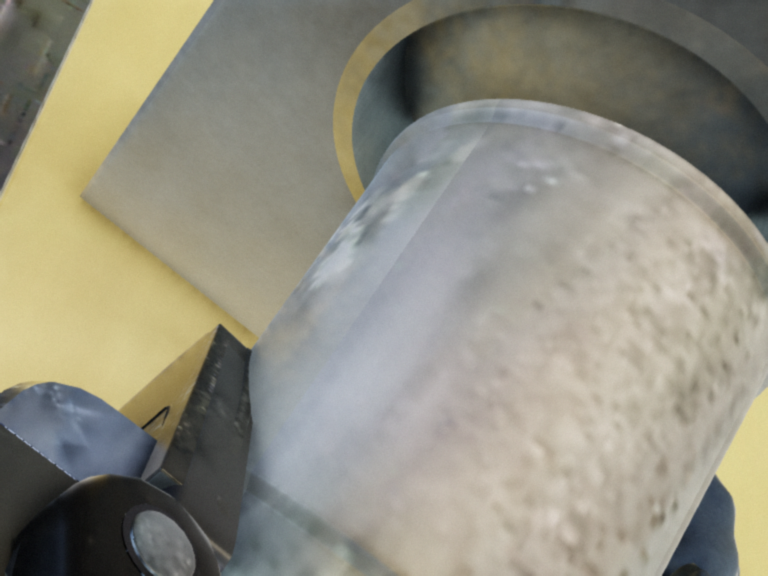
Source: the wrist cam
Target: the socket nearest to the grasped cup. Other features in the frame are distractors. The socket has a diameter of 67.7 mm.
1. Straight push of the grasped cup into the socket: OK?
Not yet. Swing the grasped cup's rear end 8° to the right, pivoting on its leading end. Move the grasped cup 6.0 mm to the left and 5.4 mm nearer to the camera. Then guide it straight in.

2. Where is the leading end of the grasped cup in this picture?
[549, 279]

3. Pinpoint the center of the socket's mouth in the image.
[539, 205]

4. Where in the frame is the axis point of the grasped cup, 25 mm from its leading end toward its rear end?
[470, 403]

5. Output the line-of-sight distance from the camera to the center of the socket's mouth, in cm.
10.3 cm

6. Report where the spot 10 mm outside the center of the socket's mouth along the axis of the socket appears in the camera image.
[518, 252]

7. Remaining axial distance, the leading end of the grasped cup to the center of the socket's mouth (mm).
8.6 mm

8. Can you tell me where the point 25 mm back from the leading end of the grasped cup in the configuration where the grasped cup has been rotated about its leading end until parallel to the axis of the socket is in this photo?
[492, 416]

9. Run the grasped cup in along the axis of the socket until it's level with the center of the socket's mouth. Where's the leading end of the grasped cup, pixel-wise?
[566, 239]
